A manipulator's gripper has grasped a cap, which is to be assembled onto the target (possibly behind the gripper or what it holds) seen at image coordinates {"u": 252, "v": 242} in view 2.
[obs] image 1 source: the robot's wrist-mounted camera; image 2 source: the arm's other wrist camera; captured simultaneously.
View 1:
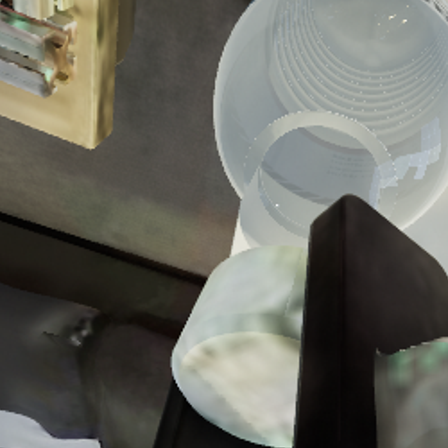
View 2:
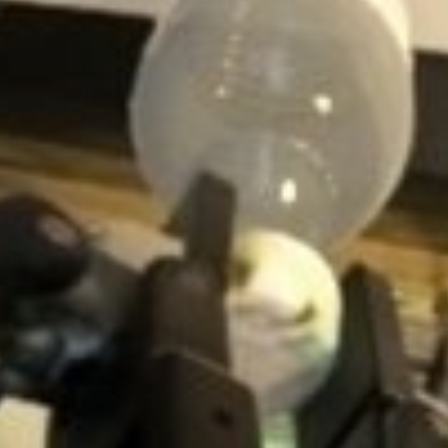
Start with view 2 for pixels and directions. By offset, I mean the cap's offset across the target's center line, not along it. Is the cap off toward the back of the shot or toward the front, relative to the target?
Toward the front

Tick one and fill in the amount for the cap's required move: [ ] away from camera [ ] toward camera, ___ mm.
Away from camera, 2.3 mm

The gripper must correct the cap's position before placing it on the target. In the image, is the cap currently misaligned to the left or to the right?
To the right

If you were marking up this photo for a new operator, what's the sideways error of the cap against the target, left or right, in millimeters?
Right, 2.4 mm

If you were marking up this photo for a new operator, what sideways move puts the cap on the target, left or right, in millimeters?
Left, 2.4 mm
